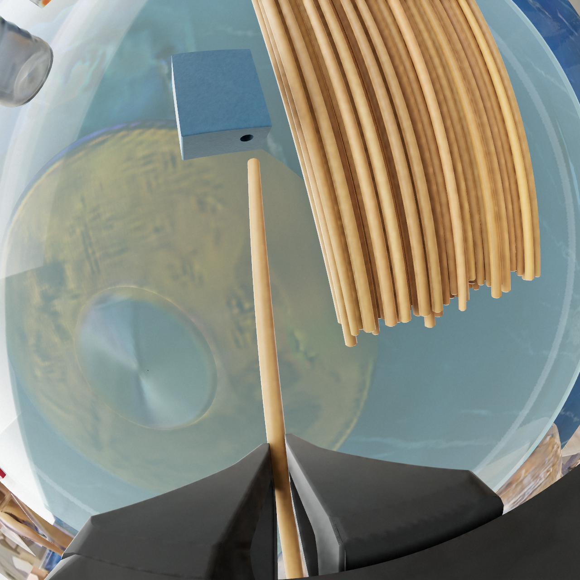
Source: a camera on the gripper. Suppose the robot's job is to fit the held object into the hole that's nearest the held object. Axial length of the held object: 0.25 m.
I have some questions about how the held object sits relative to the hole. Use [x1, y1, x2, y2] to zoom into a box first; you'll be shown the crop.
[200, 90, 330, 220]
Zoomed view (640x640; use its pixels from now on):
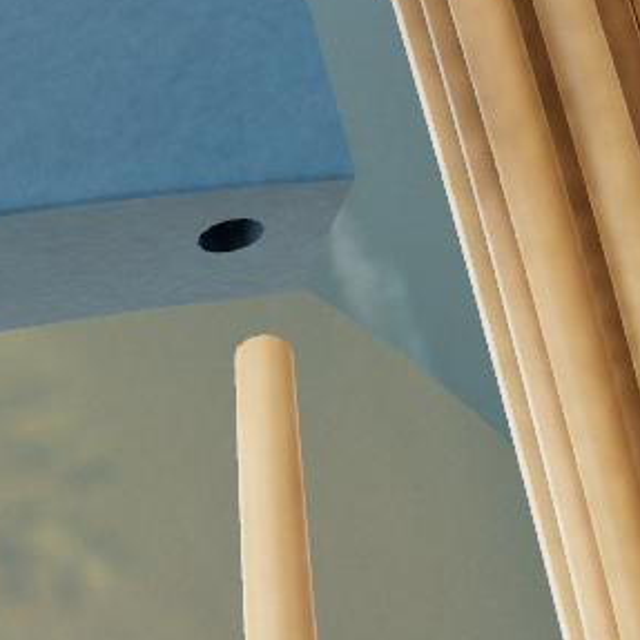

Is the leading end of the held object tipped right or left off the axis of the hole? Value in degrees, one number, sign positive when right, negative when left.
8

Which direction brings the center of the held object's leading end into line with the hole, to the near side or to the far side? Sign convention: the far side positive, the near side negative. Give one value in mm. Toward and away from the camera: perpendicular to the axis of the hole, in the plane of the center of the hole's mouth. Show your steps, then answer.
Leading end at (263,347), hole at (231,235)
Gap along the axis ≈ 14.7 mm
Pushed straight in, it lands at (231,215)
Its miss has a component of 20.1 px to the near side
Scale that way ≈ 4.88 px/mm
Offset = 20.1 / 4.88 = 4.1 mm
So: 4.1

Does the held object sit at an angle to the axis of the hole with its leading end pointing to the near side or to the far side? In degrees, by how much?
17 degrees to the far side
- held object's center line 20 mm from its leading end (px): (273,524)
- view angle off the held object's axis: 49 degrees
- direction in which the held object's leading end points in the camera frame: [-0.10, -0.96, 0.26]
